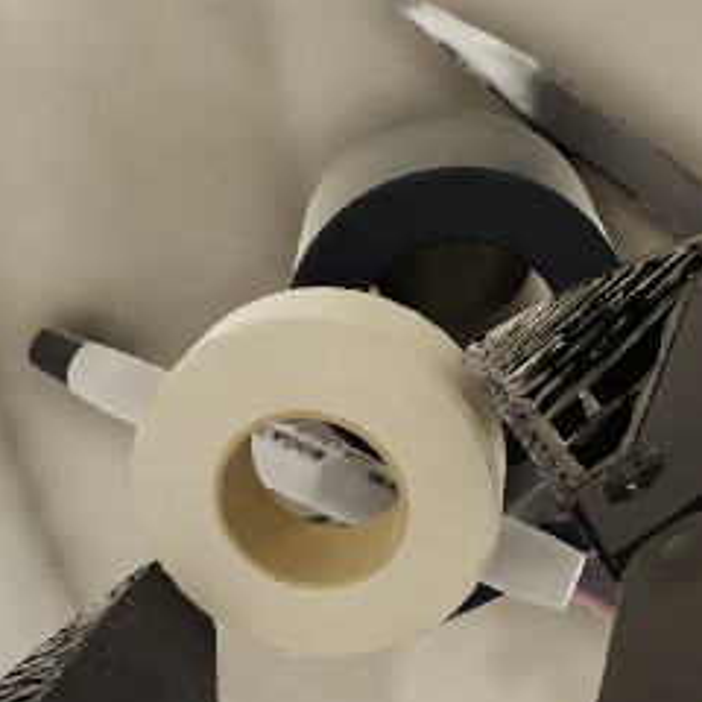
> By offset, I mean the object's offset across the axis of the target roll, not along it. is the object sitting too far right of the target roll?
no

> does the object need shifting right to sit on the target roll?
yes

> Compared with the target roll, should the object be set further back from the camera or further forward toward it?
Further forward

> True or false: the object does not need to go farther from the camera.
True

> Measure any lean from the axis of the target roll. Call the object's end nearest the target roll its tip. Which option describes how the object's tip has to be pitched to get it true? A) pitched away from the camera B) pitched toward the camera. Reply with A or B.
B

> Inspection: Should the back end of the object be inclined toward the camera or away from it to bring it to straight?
The back end should be inclined 10° away from the camera.

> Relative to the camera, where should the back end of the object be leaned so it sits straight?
Away from the camera

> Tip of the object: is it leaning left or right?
Right.
